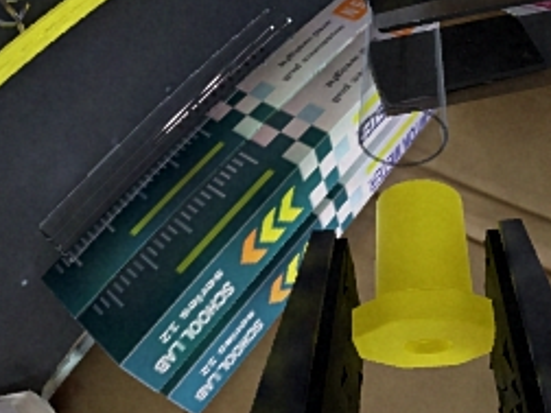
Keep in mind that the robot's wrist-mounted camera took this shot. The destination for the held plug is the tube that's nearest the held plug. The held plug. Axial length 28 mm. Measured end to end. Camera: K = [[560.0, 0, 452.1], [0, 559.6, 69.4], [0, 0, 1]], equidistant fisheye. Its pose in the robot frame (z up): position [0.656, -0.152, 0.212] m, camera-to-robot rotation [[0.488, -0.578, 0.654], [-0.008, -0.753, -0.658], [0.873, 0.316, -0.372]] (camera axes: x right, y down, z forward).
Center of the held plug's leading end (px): [419, 203]
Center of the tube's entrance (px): [402, 139]
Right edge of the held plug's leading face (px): [461, 201]
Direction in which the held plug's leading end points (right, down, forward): [-0.08, -0.68, 0.73]
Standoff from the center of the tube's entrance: 16.4 mm
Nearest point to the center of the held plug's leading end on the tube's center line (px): [403, 203]
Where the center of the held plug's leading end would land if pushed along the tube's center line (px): [417, 139]
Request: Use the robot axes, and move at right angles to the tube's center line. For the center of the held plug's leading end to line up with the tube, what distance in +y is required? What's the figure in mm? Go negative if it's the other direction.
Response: 0.1
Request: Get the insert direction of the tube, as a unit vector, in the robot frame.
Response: [0.84, 0.00, -0.55]
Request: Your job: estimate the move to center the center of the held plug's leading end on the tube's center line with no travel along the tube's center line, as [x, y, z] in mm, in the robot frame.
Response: [-1.6, 0.1, -2.4]
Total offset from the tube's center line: 2.9 mm
